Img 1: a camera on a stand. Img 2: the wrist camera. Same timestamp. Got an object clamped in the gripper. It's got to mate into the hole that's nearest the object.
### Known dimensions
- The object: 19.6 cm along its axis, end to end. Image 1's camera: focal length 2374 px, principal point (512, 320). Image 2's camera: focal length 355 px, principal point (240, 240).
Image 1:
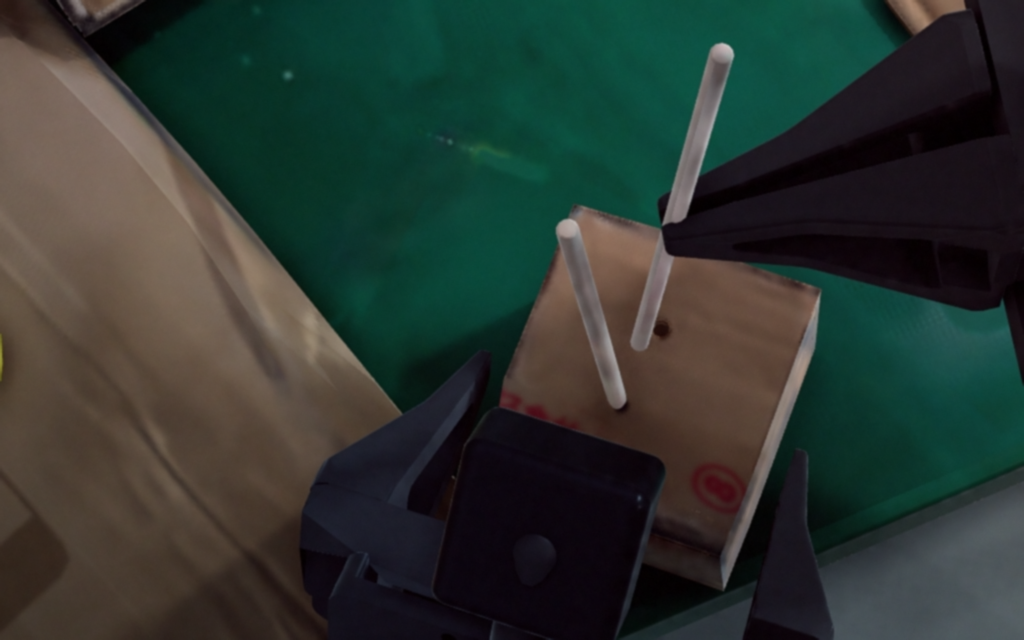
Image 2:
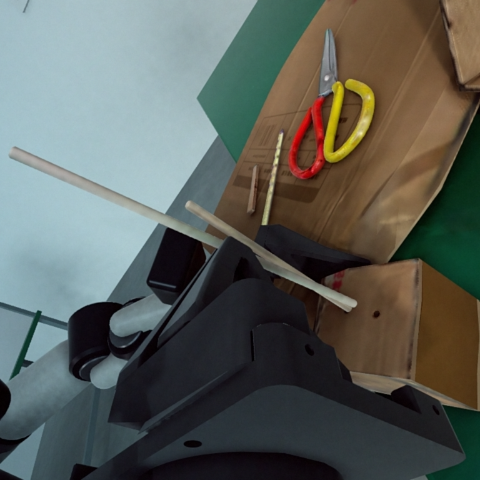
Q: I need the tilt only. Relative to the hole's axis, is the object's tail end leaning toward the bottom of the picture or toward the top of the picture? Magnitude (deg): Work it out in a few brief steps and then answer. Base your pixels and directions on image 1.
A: Leading end at (639, 343)
50 mm back along its center line: (655, 287)
If it were straight, that would be at (637, 290)
The difference has a component of 3.2 px toward the top of the picture
At about 3.97 px/mm, that's 3.2 / 3.97 = 0.8 mm
Its tail end leans asin(0.8 / 50) = 1° that way, so its leading end points toward the bottom of the picture
Answer: 1° up
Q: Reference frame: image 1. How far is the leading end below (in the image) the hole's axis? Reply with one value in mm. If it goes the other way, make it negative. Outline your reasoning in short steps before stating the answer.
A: Leading end at (639, 343), hole at (660, 328)
Gap along the axis ≈ 11.2 mm
Pushed straight in, it lands at (639, 354)
Its miss has a component of 25.1 px toward the bottom of the picture
Scale that way ≈ 3.62 px/mm
Offset = 25.1 / 3.62 = 6.9 mm
Answer: 6.9
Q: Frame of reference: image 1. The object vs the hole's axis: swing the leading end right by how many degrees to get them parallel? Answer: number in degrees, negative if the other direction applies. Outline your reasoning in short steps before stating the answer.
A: Leading end at (639, 343)
50 mm back along its center line: (655, 287)
If it were straight, that would be at (637, 290)
The difference has a component of 17.8 px right
At about 4.14 px/mm, that's 17.8 / 4.14 = 4.3 mm
Its tail end leans asin(4.3 / 50) = 5° that way, so its leading end points left
Answer: 5
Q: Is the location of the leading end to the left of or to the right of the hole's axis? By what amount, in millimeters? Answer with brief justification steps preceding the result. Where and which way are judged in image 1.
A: Leading end at (639, 343), hole at (660, 328)
Gap along the axis ≈ 11.2 mm
Pushed straight in, it lands at (639, 354)
Its miss has a component of 21.7 px left
Scale that way ≈ 3.75 px/mm
Offset = 21.7 / 3.75 = 5.8 mm
Answer: 5.8 mm left
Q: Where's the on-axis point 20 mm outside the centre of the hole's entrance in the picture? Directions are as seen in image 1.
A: (660, 308)
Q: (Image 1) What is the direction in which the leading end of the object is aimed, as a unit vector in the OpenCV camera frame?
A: [-0.03, 0.28, 0.96]
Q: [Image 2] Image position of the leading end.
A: (354, 303)
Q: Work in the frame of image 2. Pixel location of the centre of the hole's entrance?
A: (376, 313)
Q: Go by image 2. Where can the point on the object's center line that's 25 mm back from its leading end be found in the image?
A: (329, 292)
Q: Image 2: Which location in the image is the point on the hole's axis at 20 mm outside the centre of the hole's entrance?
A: (356, 302)
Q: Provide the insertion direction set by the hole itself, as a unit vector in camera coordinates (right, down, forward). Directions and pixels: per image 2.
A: [0.78, 0.42, 0.46]
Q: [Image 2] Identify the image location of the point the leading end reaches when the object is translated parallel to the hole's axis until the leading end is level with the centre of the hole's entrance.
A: (365, 309)
